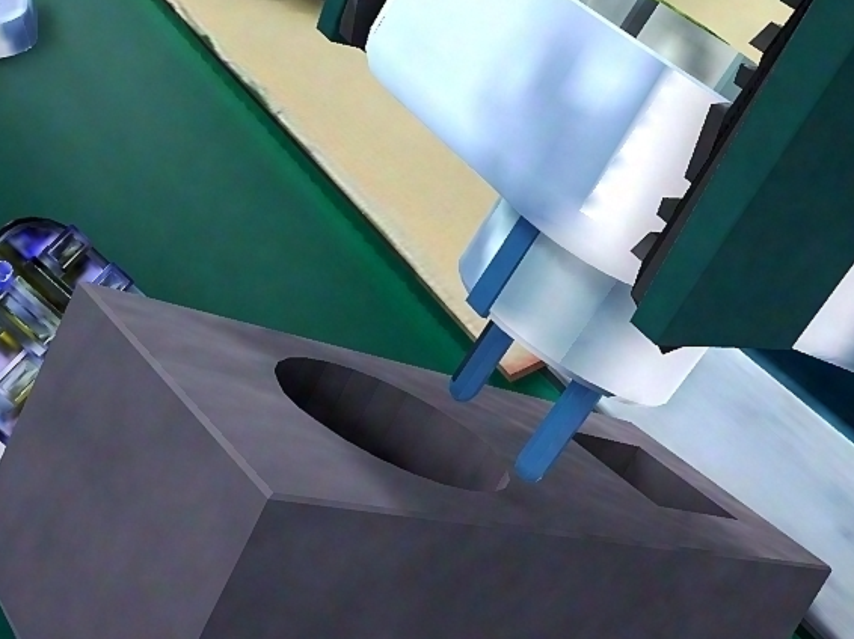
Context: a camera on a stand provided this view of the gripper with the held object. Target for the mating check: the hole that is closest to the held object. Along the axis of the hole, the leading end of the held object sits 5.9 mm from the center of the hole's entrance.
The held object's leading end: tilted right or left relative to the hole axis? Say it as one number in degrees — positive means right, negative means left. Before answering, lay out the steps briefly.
Leading end at (488, 436)
50 mm back along its center line: (685, 152)
If it were straight, that would be at (651, 131)
The difference has a component of 38.3 px right
At about 7.24 px/mm, that's 38.3 / 7.24 = 5.3 mm
Its tail end leans asin(5.3 / 50) = 6° that way, so its leading end points left
Final answer: -6

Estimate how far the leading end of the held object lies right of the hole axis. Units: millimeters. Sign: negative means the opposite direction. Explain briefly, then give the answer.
Leading end at (488, 436), hole at (394, 421)
Gap along the axis ≈ 5.9 mm
Pushed straight in, it lands at (470, 469)
Its miss has a component of 90.3 px right
Scale that way ≈ 6.58 px/mm
Offset = 90.3 / 6.58 = 13.7 mm
Final answer: +13.7

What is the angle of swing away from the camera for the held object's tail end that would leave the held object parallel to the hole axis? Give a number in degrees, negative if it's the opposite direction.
+6

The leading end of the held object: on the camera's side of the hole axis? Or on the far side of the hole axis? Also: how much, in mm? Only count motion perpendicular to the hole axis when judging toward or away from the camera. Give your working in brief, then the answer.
Leading end at (488, 436), hole at (394, 421)
Gap along the axis ≈ 5.9 mm
Pushed straight in, it lands at (470, 469)
Its miss has a component of 7.4 px towards the camera
Scale that way ≈ 1.82 px/mm
Offset = 7.4 / 1.82 = 4.1 mm
Final answer: 4.1 mm to the camera's side

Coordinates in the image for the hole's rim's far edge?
(413, 394)

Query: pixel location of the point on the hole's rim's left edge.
(277, 360)

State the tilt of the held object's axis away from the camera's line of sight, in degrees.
70

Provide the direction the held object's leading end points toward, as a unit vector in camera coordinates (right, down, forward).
[-0.53, 0.79, 0.31]

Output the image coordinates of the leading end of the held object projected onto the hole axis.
(411, 388)

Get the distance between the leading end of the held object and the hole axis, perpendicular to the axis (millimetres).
14.3
